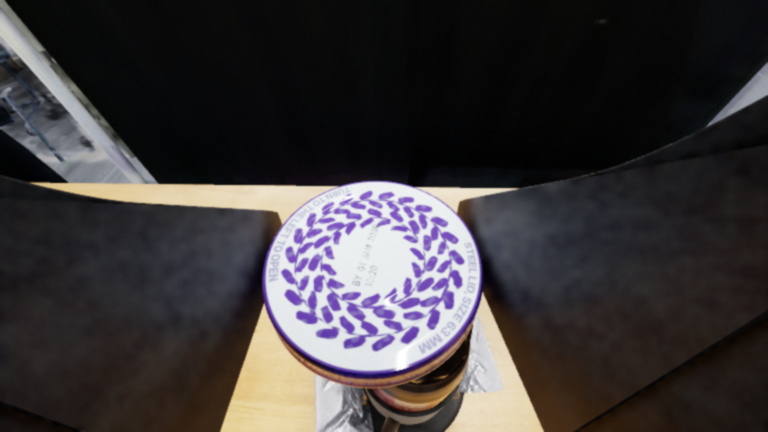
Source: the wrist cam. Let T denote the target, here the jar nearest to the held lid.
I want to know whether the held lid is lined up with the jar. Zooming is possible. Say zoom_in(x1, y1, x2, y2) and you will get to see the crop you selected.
zoom_in(170, 92, 510, 432)
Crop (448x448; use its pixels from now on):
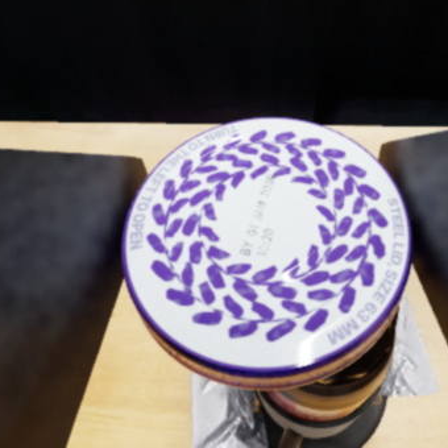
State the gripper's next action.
Move the held lid 20.0 mm right and 14.4 mm to the far side. Then push it straight on.
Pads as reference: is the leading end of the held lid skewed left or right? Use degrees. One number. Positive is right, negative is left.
0
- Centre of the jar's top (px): (327, 300)
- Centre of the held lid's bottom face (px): (268, 234)
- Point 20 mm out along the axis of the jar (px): (331, 282)
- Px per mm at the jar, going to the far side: 2.3
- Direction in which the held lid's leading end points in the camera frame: [0.01, 0.63, 0.77]
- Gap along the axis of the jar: 79.5 mm
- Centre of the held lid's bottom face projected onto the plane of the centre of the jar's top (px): (275, 328)
